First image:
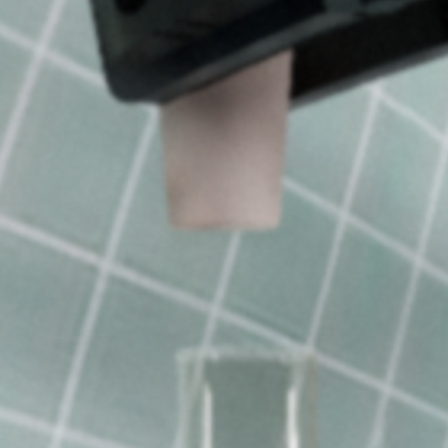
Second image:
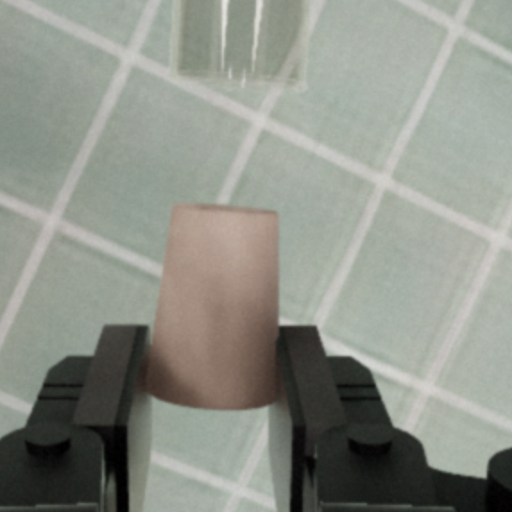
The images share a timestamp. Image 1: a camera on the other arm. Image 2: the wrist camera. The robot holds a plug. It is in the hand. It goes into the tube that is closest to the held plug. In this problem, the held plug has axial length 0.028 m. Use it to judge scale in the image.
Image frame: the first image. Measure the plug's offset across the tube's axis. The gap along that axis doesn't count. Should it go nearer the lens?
Yes
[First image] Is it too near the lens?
No
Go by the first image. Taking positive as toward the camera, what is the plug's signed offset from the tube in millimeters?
-2.7 mm
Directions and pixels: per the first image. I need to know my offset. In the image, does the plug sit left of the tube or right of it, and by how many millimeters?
Left of it, 2.7 mm
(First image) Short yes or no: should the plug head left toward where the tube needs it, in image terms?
No
